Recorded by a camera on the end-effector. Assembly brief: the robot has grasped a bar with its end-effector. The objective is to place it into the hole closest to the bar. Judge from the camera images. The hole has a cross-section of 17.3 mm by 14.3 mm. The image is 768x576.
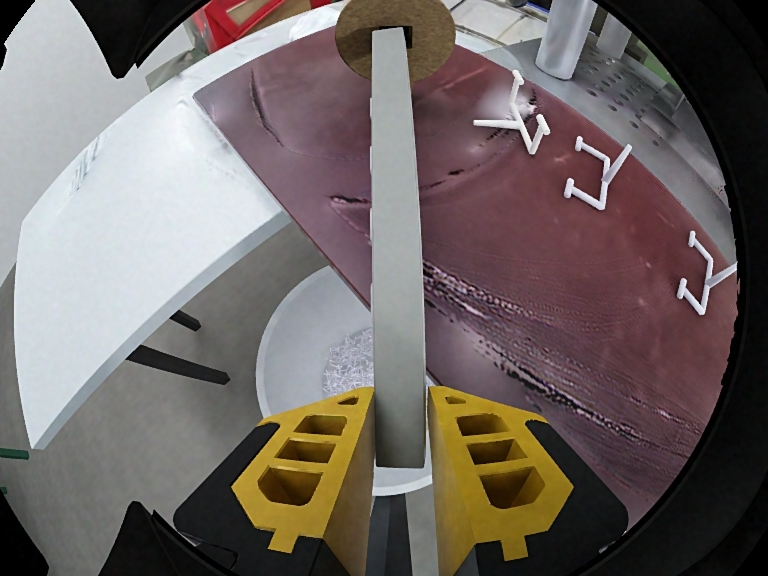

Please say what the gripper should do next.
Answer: Swing the bar's rear end 13 degrees toward the viewer, pivoting on its leading end. Roll it 8 degrees clockwise, as seen from its rear end. Move the bar 0.3 cm to the right and 0.4 cm away from the viewer. Then guide it straight in.
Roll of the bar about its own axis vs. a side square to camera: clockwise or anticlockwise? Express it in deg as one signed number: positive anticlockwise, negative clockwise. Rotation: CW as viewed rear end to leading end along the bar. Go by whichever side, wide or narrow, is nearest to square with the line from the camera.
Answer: 7
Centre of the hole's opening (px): (395, 37)
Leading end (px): (389, 37)
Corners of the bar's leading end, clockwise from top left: (371, 30), (402, 26), (405, 44), (376, 48)
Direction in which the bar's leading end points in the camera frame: [-0.02, -0.99, 0.16]
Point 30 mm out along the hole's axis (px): (398, 60)
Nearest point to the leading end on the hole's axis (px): (396, 42)
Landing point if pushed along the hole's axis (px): (388, 32)
